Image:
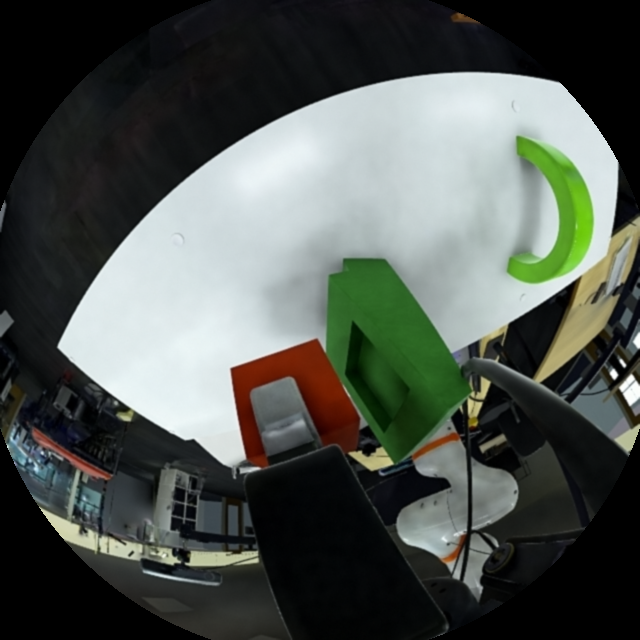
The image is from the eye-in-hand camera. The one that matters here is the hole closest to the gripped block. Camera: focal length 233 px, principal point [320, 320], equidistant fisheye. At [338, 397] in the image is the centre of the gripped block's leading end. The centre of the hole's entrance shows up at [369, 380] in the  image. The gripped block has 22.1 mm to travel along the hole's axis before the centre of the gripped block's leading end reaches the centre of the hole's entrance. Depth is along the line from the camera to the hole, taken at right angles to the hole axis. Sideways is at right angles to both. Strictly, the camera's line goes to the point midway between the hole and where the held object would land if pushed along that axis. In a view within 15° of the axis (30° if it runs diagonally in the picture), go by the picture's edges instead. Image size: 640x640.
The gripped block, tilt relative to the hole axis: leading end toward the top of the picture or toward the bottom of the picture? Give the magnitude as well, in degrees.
0°

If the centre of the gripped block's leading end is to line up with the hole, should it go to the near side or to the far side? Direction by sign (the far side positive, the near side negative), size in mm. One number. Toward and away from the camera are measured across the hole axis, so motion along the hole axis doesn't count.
0

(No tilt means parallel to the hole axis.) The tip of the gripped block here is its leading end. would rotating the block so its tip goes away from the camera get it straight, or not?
yes

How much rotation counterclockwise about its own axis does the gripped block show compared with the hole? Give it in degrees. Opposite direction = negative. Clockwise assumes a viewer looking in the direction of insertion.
0

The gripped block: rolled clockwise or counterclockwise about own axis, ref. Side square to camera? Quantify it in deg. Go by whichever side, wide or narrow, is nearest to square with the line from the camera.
27° counterclockwise

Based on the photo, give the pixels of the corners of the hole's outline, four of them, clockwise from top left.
[352, 319], [410, 389], [384, 433], [344, 374]

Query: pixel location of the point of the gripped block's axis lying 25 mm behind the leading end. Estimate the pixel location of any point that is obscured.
[296, 413]

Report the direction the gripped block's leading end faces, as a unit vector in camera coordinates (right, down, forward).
[0.93, -0.31, 0.20]

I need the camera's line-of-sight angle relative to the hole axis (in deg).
65

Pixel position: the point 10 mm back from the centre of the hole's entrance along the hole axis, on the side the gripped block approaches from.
[355, 386]

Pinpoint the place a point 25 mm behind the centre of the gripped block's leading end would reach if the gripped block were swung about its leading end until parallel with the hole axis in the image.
[297, 413]

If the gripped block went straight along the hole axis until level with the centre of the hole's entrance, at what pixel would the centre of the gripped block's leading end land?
[371, 383]

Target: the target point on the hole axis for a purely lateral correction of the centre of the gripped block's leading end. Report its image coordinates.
[337, 394]

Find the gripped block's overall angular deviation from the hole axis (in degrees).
8
